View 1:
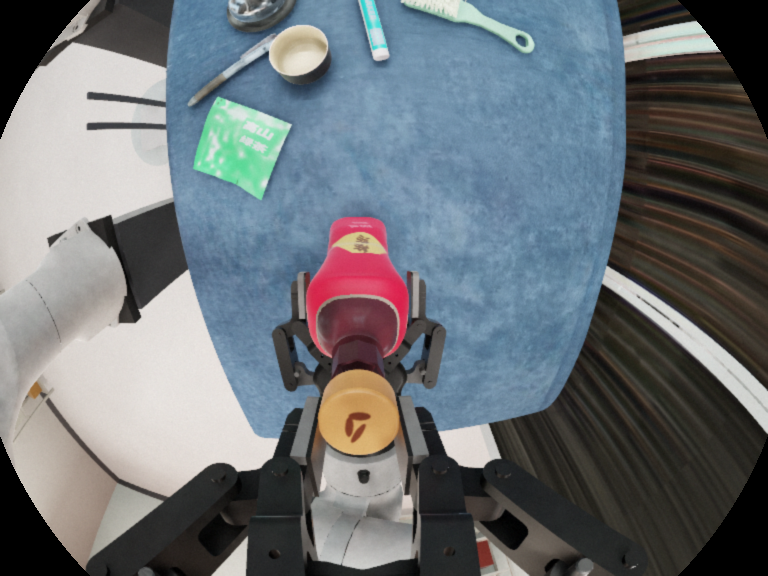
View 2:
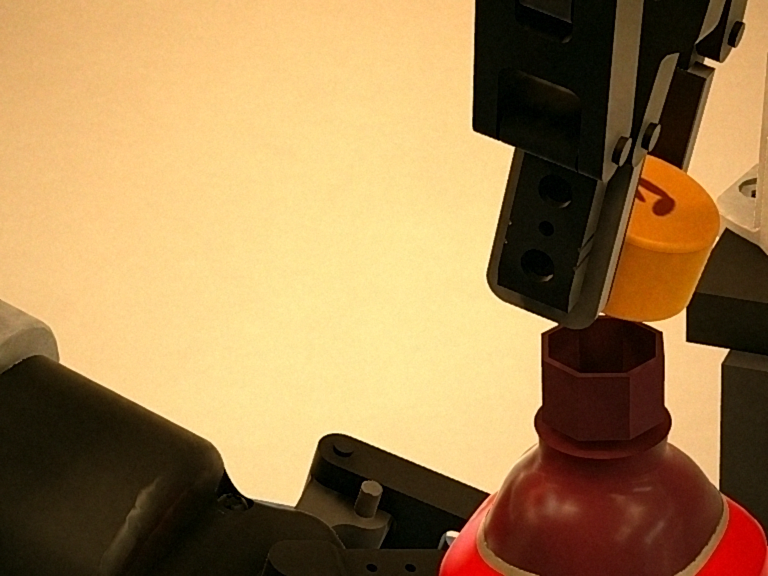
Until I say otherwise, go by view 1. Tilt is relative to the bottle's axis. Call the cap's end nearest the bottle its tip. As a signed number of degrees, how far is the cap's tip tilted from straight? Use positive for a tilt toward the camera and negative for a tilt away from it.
-20.5°
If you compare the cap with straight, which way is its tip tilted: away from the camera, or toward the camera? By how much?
Away from the camera, 20.5 degrees
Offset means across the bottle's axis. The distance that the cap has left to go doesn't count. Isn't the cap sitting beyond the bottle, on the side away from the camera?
No
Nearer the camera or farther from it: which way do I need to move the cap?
Farther from it.
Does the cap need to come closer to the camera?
No.
